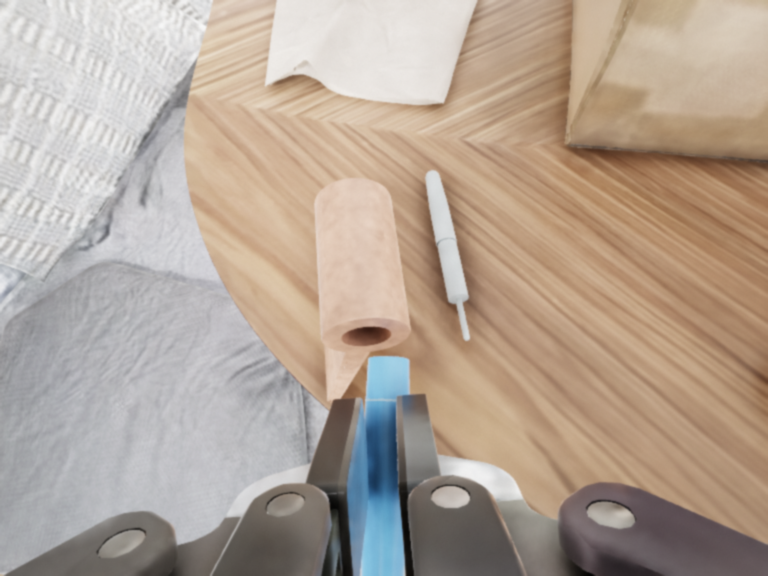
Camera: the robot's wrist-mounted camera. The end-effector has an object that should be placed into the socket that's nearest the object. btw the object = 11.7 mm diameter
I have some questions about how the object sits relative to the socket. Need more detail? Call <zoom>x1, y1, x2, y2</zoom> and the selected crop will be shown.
<zoom>210, 260, 510, 560</zoom>
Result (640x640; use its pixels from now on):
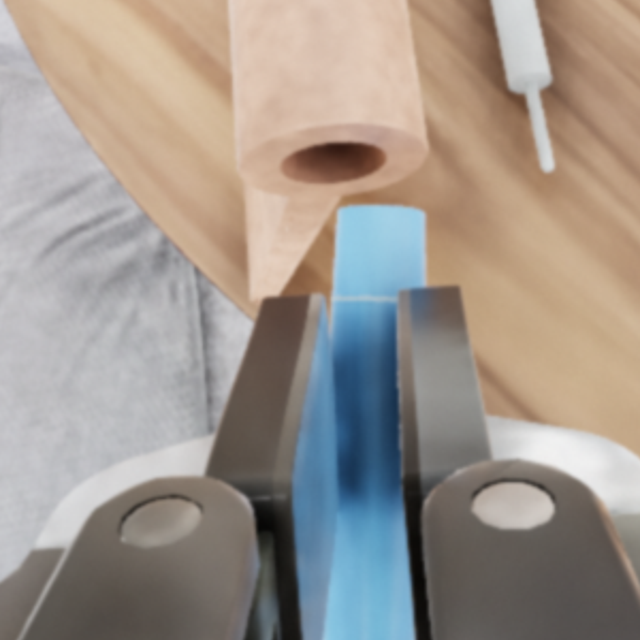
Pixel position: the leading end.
[381, 210]
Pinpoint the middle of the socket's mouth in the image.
[333, 163]
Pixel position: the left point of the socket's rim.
[279, 169]
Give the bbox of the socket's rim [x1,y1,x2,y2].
[279, 141, 386, 183]
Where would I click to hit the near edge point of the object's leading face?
[380, 204]
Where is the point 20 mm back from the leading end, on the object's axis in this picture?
[376, 389]
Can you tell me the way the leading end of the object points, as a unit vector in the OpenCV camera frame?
[0.03, -0.96, 0.28]
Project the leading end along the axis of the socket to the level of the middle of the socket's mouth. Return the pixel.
[373, 150]
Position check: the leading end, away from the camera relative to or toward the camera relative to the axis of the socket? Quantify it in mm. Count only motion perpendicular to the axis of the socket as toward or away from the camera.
Toward, 3.0 mm
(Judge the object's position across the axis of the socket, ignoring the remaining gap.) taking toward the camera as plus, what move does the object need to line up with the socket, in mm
-3.0 mm
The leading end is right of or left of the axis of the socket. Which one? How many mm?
Right, 5.1 mm
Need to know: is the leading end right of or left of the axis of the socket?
Right
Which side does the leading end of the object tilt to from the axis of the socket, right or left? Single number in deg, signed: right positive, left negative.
8
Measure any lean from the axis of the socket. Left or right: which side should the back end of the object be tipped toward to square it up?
Right
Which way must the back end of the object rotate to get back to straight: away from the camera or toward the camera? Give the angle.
Toward the camera, 12°
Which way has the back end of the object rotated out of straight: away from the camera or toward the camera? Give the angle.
Away from the camera, 12°
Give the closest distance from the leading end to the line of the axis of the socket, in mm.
5.9 mm
